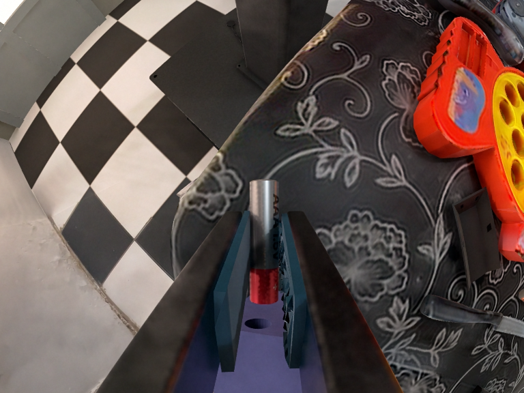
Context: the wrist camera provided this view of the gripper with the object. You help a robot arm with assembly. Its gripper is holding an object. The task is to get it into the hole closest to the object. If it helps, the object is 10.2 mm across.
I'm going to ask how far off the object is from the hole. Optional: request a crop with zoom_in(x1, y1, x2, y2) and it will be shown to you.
zoom_in(200, 180, 410, 390)
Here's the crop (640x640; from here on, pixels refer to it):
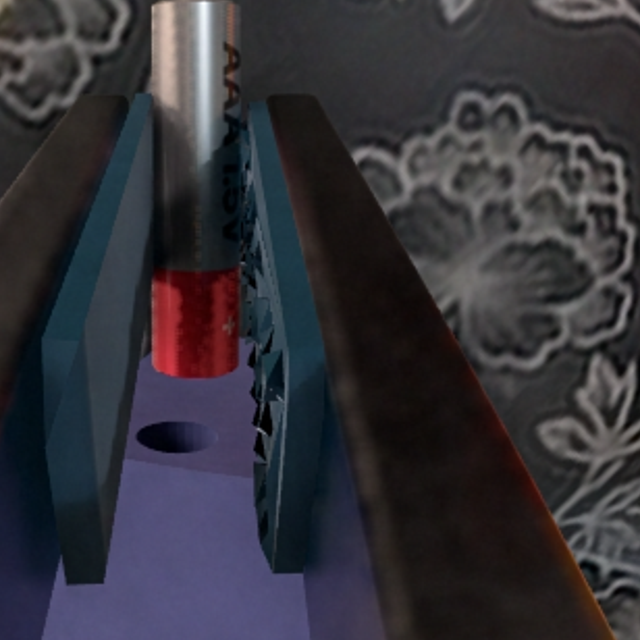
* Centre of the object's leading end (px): [195, 374]
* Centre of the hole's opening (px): [176, 436]
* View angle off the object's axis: 70°
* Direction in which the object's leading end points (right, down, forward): [0.00, 1.00, -0.07]
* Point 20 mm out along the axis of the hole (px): [178, 295]
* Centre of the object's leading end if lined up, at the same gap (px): [177, 351]
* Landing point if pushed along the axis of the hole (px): [194, 465]
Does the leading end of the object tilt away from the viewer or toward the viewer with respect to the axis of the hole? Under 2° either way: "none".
none
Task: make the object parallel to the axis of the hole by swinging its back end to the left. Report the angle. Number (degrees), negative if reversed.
-1
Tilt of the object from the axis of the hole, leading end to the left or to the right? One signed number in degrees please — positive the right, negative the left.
1
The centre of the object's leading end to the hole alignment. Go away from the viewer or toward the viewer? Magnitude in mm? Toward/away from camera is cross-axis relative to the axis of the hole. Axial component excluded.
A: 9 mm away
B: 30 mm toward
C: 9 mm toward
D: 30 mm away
A
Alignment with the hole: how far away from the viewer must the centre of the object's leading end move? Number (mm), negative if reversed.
9
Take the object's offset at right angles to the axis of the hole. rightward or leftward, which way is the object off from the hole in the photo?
rightward
